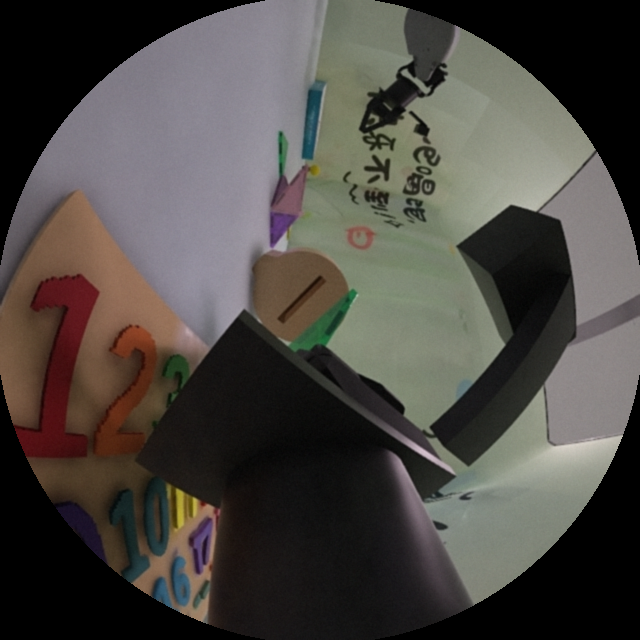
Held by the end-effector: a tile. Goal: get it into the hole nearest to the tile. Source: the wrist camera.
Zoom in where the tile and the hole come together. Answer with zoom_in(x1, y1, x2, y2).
zoom_in(240, 240, 400, 400)
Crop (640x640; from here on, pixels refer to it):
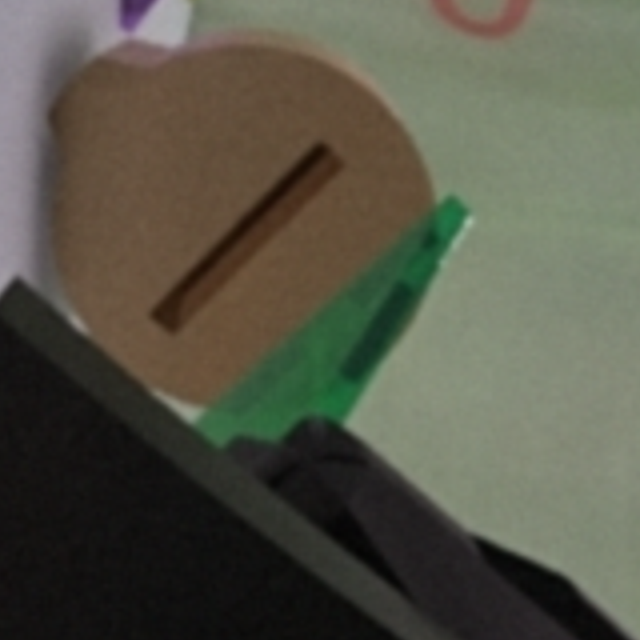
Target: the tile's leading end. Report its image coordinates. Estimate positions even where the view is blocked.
[323, 322]
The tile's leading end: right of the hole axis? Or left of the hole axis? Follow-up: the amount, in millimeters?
19.9 mm right
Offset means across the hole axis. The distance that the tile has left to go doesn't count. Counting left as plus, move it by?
19.9 mm
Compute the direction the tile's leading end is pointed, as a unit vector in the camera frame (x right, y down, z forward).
[0.01, -0.43, 0.90]
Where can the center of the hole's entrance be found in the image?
[243, 241]
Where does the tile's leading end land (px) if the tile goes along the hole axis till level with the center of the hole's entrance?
[312, 192]
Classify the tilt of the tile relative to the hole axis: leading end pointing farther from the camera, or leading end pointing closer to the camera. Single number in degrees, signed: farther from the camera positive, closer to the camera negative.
-2
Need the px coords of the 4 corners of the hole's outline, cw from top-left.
[320, 139], [346, 164], [172, 336], [147, 315]
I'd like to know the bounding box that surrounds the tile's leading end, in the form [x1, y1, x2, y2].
[194, 193, 468, 435]
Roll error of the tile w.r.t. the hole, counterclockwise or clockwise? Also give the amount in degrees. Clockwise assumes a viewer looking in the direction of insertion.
1° clockwise
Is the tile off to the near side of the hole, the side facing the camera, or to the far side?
near
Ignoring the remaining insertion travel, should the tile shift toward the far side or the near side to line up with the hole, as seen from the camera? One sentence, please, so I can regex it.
It should shift toward the far side.
